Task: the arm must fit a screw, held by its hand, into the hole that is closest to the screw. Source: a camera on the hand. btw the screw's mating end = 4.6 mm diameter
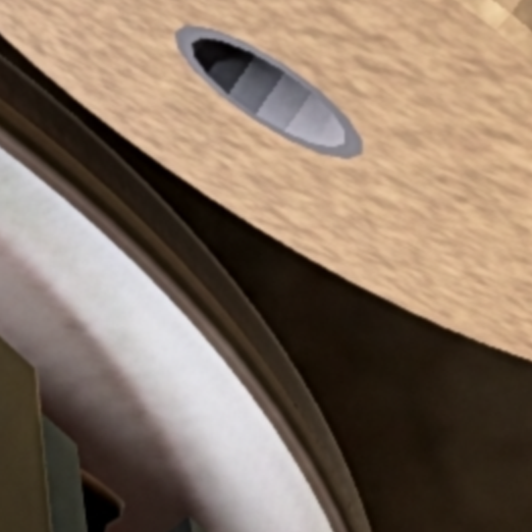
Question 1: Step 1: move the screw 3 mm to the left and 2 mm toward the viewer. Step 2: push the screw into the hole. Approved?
Not yet. Tilt the screw's tail end 2 degrees toward the viewer, pivoting on its leading end. Then make that move, and guide it straight in.
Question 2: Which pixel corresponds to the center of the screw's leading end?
(84, 474)
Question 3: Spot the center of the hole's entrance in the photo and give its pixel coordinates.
(267, 93)
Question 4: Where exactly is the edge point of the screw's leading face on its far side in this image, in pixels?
(81, 477)
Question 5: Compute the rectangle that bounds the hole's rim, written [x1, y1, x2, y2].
[192, 37, 344, 147]
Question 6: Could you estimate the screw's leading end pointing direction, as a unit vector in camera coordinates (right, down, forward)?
[0.59, -0.81, 0.03]
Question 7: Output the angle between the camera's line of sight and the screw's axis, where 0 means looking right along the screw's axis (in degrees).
86
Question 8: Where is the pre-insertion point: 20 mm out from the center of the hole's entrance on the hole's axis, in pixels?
(1, 478)
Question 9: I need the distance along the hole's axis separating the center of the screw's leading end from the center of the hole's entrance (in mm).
18
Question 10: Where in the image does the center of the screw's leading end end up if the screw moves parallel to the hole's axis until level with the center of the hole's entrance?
(313, 142)
